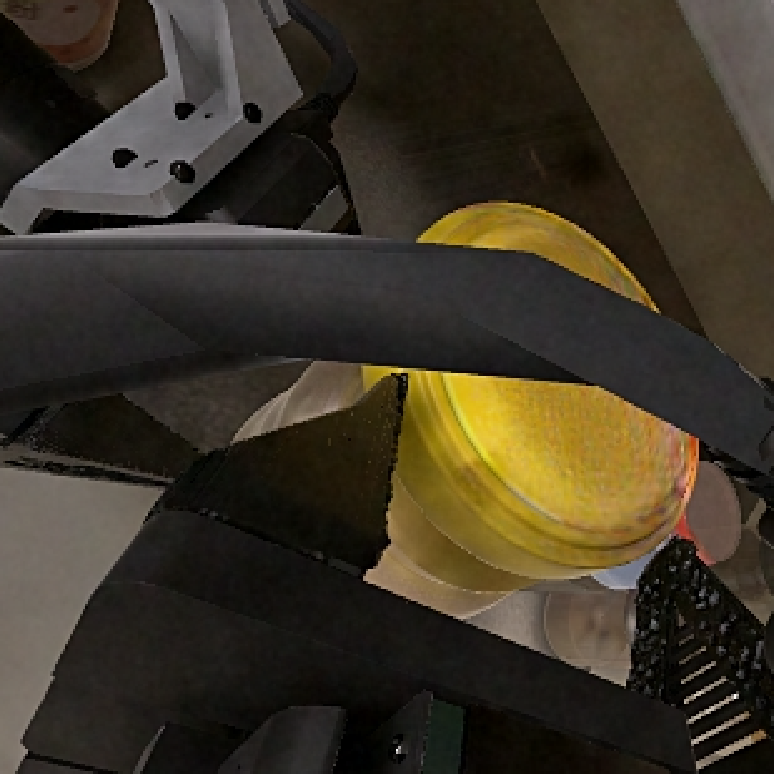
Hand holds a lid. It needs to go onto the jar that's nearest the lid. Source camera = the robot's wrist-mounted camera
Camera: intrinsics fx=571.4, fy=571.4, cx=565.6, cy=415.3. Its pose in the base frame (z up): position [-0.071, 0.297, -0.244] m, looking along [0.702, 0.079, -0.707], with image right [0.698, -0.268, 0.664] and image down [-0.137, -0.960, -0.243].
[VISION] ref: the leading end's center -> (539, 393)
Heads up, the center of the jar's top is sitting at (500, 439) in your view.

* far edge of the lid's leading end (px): (640, 356)
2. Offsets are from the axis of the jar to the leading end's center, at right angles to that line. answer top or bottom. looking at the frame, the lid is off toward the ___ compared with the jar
top
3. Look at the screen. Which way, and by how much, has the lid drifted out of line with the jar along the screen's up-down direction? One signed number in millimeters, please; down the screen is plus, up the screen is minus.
-10 mm
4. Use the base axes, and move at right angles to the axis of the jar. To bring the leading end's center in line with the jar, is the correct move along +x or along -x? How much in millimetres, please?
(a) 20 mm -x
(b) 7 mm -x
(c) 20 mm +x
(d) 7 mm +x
d
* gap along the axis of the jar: 35 mm
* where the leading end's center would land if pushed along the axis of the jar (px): (480, 418)
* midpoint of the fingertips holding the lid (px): (540, 480)
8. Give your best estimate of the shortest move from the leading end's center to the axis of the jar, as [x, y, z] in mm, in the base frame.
[6.8, -9.0, 0.0]
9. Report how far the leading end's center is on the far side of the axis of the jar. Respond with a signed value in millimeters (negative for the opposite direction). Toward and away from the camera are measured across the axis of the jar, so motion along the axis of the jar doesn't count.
-5
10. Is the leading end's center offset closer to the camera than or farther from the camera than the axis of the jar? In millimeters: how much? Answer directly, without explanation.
closer, 5 mm
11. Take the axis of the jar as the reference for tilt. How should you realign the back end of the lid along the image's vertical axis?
Tilt it down
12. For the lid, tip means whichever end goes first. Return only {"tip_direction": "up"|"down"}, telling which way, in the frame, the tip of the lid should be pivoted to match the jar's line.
{"tip_direction": "up"}
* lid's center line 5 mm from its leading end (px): (549, 387)
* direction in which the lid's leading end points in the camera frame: [-0.63, 0.32, 0.70]
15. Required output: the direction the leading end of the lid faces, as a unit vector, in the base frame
[0.01, -0.08, -1.00]
